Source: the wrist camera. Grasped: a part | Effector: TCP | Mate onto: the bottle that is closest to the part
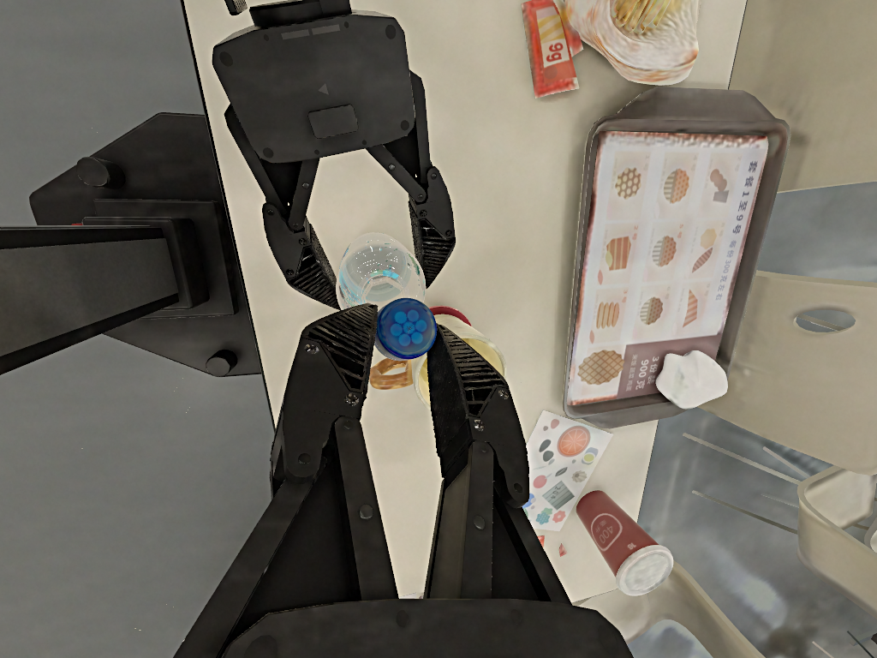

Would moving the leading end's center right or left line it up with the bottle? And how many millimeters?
Left, 6.5 mm
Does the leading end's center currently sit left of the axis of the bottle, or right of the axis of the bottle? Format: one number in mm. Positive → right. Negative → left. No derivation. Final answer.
+6.5
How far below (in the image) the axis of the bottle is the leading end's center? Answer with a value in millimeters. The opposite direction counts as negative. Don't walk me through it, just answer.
+11.5
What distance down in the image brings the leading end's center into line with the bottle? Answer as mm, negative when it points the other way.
-11.5
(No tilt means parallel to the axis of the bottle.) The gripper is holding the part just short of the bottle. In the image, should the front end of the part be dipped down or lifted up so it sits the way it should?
up
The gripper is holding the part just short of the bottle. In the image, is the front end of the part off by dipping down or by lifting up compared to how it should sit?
down
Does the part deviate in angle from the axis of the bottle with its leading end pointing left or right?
Left
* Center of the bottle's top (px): [384, 302]
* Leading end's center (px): [400, 331]
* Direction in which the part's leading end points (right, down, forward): [-0.36, 0.11, 0.93]
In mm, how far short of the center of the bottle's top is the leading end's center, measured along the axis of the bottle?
Unclear when looking along the axis: roughly 10 to 31 mm. A look from the side would help.
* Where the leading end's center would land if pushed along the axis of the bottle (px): [397, 320]
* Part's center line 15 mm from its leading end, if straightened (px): [403, 340]
